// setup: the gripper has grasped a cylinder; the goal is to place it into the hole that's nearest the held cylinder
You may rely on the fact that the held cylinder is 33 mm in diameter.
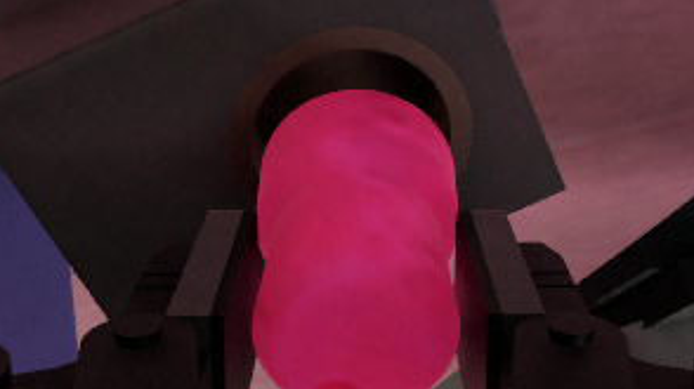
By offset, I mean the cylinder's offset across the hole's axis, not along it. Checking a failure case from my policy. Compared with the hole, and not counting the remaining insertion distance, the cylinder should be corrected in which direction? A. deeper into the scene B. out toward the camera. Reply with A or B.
B
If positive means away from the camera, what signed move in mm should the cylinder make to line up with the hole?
-1.8 mm
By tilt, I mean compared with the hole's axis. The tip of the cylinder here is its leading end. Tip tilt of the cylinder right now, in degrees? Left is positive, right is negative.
-6°
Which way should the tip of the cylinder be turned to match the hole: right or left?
Left
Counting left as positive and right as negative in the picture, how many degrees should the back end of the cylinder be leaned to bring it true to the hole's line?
-6°
